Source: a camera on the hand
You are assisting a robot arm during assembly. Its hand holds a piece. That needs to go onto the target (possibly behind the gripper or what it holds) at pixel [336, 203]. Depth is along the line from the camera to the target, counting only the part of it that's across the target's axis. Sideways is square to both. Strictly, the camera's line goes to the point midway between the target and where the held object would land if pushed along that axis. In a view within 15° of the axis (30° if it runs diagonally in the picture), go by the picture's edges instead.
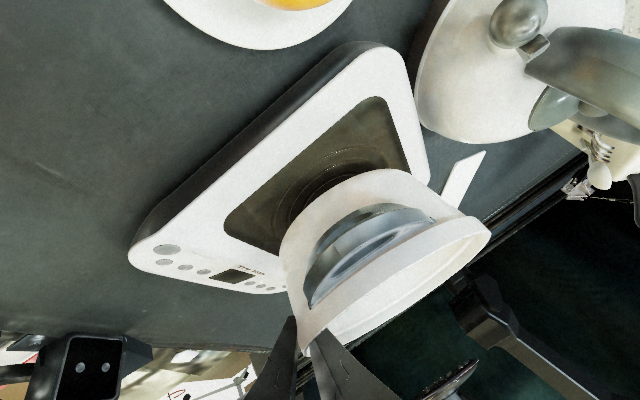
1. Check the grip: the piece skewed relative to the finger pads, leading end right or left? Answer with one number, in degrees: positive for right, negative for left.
-21

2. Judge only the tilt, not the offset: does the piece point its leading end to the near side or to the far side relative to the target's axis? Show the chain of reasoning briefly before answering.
If it were straight, the piece would be seen about 62° from end-on
It's seen about 65° from end-on
Its rear end leans 65 - 62 = 3° to the far side, so its leading end points to the near side
=> Near side

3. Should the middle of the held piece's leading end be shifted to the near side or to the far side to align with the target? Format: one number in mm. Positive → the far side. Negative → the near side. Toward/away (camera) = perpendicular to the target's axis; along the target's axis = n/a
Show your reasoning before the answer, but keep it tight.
Leading end at [346, 221], target at [336, 203]
Gap along the axis ≈ 12.6 mm
Pushed straight on, it lands at [336, 208]
Its miss has a component of 4.7 px to the far side
Scale that way ≈ 0.78 px/mm
Offset = 4.7 / 0.78 = 6.0 mm
=> -6.0

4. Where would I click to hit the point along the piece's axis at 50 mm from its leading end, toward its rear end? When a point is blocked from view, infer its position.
[390, 287]

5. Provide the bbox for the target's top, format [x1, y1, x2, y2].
[156, 25, 434, 285]

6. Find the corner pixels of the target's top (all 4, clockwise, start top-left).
[156, 237], [399, 25], [434, 184], [307, 285]

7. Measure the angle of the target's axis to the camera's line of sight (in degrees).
57°

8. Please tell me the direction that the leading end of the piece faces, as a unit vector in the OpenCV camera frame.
[-0.46, -0.71, 0.53]

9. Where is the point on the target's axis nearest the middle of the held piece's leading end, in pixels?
[346, 216]

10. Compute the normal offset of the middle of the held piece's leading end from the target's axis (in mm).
6.4 mm
